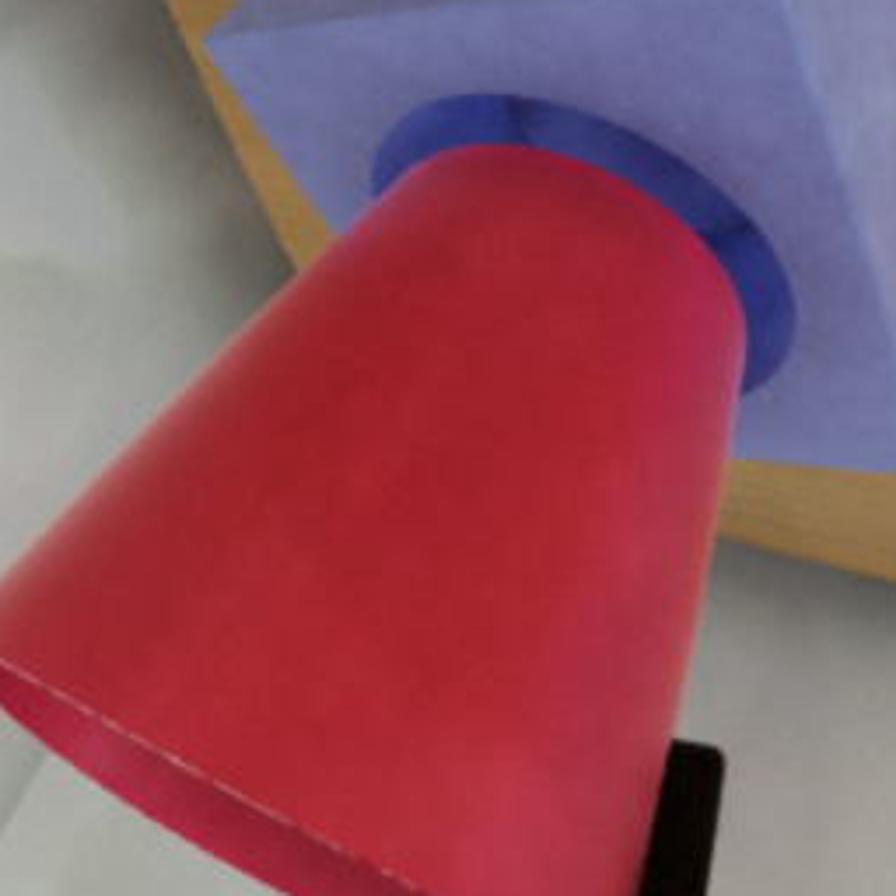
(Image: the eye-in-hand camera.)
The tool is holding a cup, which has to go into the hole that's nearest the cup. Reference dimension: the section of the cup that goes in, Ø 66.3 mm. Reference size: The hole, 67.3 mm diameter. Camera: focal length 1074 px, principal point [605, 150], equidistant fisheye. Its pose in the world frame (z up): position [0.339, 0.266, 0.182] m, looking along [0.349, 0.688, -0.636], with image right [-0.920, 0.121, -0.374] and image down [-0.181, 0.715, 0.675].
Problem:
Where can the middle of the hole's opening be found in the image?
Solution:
[572, 270]
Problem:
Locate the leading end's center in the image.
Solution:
[554, 301]
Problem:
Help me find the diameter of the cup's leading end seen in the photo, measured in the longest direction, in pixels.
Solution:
395 px
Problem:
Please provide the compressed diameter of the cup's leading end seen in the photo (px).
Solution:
249 px
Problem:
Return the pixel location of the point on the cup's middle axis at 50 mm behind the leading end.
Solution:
[397, 594]
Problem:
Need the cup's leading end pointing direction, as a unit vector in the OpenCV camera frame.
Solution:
[0.33, -0.60, 0.73]
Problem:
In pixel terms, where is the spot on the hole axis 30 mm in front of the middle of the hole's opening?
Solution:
[483, 438]
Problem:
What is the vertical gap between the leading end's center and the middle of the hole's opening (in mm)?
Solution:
6.3 mm
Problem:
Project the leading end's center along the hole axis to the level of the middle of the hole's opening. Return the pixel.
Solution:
[572, 268]
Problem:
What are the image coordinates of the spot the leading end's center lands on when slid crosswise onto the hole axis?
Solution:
[555, 303]
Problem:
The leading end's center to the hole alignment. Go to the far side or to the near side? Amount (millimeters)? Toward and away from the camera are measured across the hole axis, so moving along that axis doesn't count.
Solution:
far side, 0.4 mm
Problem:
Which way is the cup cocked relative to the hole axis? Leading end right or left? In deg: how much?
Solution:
0°
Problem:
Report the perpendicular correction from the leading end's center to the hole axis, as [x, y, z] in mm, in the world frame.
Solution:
[0.0, 0.5, 0.0]
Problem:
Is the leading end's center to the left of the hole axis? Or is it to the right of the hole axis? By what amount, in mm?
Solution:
left, 0.2 mm
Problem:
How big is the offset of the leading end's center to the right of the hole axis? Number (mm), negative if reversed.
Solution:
-0.2
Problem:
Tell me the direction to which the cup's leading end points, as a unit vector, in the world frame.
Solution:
[0.05, 0.12, -0.99]
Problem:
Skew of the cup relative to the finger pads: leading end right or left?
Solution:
right
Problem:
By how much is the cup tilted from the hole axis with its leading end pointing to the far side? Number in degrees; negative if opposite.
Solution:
7
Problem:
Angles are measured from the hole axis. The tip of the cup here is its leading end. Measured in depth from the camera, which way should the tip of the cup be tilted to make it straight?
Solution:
Toward the camera
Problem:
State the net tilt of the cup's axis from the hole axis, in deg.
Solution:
7°
